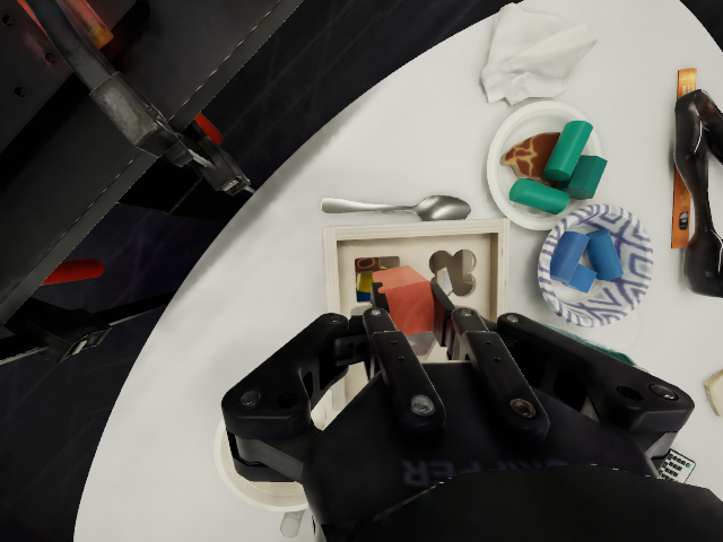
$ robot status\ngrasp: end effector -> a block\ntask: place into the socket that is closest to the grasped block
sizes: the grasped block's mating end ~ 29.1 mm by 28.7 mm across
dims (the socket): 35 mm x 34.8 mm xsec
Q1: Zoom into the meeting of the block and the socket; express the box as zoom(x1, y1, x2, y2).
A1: zoom(320, 220, 440, 340)
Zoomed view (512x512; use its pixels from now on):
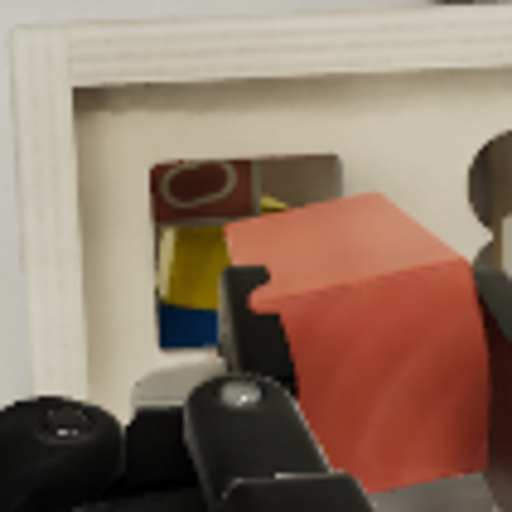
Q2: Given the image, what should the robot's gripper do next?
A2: Swing the block's back end 5.3 degrees right and 2.7 degrees up in the image, pivoting on its leading end. Twist it 10.7 degrees clockwise, as seen from its back end. Shift the block 0.012 m left and 0.005 m up in the image. Then guide it straight in.
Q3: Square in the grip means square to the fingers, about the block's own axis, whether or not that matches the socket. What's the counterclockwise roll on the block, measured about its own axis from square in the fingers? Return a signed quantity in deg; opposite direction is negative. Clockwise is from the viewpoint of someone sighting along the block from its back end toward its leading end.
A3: +13.3
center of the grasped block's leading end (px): [318, 283]
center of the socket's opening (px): [249, 254]
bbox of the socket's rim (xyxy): [148, 152, 346, 356]
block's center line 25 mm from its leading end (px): [339, 318]
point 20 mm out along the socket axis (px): [269, 272]
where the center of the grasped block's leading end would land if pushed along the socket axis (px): [315, 281]
